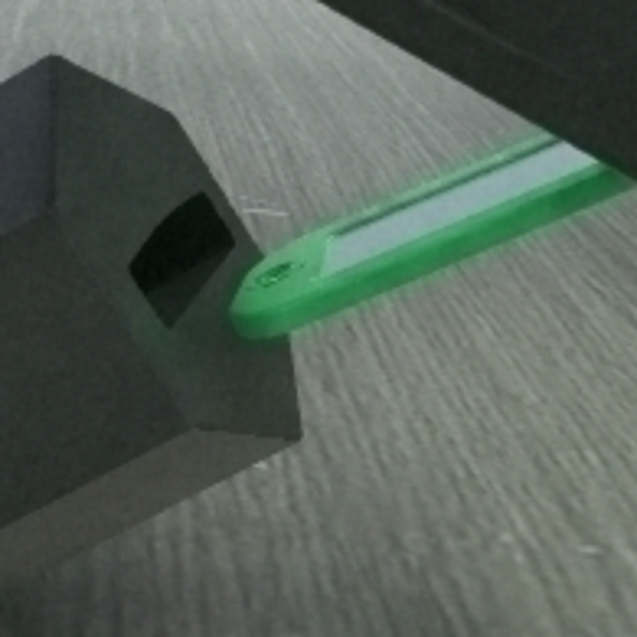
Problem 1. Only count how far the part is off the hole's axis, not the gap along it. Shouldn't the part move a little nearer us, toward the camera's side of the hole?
No
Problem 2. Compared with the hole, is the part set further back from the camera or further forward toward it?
Further forward
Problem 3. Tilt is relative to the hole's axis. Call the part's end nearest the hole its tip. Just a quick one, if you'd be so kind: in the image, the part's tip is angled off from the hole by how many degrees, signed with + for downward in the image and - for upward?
-5°
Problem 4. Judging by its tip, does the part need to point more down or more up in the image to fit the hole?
down
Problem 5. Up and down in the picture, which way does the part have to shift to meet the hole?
Up
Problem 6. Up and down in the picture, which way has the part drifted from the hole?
Down
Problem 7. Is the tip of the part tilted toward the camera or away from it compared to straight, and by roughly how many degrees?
Toward the camera, 5°
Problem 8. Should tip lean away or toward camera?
away
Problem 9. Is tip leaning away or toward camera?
toward
